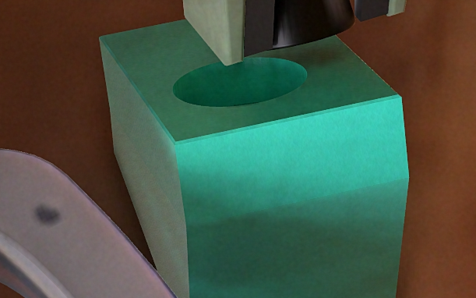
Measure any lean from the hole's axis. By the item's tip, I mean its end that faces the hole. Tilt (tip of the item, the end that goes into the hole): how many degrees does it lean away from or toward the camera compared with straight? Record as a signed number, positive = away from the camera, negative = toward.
-10°
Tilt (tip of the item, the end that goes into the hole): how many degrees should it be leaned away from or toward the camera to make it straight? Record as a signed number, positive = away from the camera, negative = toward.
10°
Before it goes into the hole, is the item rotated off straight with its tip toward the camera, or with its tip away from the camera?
It's rotated with its tip toward the camera.
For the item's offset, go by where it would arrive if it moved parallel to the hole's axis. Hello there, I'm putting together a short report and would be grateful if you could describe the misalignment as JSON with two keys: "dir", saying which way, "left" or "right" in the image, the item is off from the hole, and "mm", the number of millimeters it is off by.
{"dir": "right", "mm": 15}
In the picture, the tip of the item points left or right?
right
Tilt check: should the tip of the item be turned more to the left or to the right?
left
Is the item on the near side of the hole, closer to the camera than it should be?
No
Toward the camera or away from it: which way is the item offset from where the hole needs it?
Away
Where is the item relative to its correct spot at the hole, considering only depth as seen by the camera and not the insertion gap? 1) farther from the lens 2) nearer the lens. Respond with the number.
1
